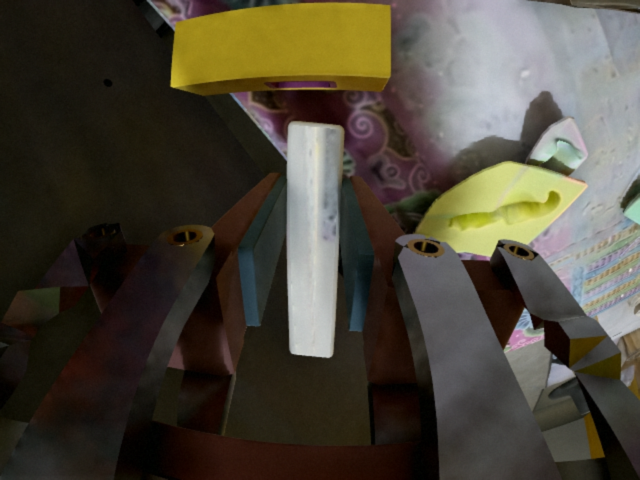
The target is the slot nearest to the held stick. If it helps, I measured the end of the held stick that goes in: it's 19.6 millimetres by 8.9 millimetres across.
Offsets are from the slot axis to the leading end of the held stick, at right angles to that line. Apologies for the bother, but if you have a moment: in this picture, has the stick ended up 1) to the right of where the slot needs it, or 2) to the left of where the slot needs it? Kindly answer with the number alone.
1
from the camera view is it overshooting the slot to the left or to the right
to the right
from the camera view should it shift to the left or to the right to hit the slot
to the left
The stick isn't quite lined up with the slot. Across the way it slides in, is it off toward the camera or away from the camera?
toward
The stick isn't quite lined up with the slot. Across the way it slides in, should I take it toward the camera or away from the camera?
away
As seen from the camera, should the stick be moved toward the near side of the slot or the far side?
far
